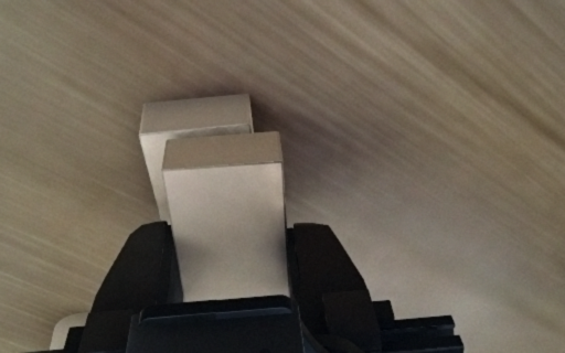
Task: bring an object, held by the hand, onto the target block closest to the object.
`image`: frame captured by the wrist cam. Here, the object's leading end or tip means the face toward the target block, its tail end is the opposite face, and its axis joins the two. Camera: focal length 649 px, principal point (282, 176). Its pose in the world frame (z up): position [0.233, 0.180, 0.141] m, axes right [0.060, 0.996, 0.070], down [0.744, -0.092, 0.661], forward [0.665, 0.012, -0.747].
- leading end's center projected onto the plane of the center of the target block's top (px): (232, 209)
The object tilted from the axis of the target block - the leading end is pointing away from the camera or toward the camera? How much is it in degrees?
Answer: 8.1° away
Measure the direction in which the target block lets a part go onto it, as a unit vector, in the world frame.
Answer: [0.00, 0.00, -1.00]
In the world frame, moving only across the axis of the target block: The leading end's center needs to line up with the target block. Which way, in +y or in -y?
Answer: -y
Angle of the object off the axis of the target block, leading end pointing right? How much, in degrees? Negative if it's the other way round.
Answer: 0.4
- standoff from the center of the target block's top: 6.5 mm
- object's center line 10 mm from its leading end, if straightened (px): (233, 251)
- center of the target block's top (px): (210, 210)
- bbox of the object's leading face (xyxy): [165, 130, 288, 305]
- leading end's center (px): (232, 225)
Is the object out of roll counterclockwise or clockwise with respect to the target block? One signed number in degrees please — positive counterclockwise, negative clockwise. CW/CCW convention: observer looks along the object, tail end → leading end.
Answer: -1.3
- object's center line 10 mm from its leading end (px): (233, 247)
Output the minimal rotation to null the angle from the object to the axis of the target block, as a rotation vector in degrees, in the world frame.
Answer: [1, 8, 0]
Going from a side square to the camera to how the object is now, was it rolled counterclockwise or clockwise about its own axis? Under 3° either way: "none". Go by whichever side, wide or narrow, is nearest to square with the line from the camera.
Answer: counterclockwise
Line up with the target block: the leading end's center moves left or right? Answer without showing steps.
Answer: left
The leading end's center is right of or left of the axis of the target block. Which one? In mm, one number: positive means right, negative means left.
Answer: 6.5
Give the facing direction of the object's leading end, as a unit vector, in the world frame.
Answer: [0.14, -0.01, -0.99]
